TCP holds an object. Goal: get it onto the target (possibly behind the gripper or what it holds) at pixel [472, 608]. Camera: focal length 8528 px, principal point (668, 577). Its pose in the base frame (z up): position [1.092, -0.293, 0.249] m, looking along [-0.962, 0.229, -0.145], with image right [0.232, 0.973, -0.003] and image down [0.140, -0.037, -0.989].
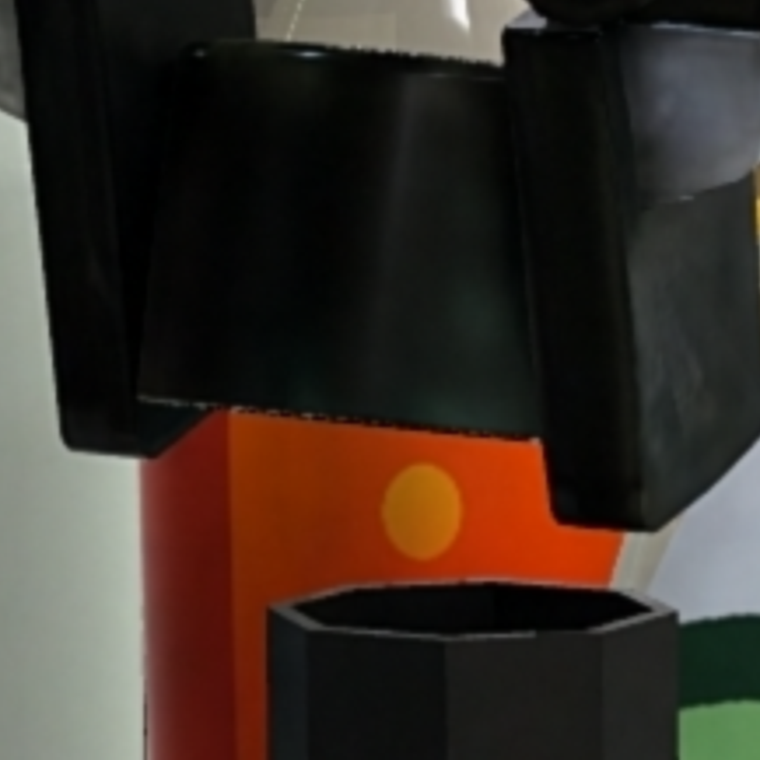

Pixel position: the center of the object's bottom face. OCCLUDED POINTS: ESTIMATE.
(377, 427)

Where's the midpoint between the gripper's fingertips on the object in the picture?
(417, 452)

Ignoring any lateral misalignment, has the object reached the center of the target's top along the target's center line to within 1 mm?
No

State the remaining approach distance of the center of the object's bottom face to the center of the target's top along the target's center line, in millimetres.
12.5 mm

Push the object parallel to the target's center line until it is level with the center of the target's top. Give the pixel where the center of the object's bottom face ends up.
(378, 603)

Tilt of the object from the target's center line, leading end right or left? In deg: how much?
Left, 7°

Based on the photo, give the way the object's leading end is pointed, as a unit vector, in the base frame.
[0.10, -0.14, -0.98]

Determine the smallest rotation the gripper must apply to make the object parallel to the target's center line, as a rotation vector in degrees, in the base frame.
[8, 6, 0]

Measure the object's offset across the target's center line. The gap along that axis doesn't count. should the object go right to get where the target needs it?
yes

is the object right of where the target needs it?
no

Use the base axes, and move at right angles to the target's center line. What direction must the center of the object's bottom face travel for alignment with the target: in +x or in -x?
+x

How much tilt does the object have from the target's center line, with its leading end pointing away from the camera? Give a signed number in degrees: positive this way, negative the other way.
-7

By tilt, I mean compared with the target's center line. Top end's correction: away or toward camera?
toward
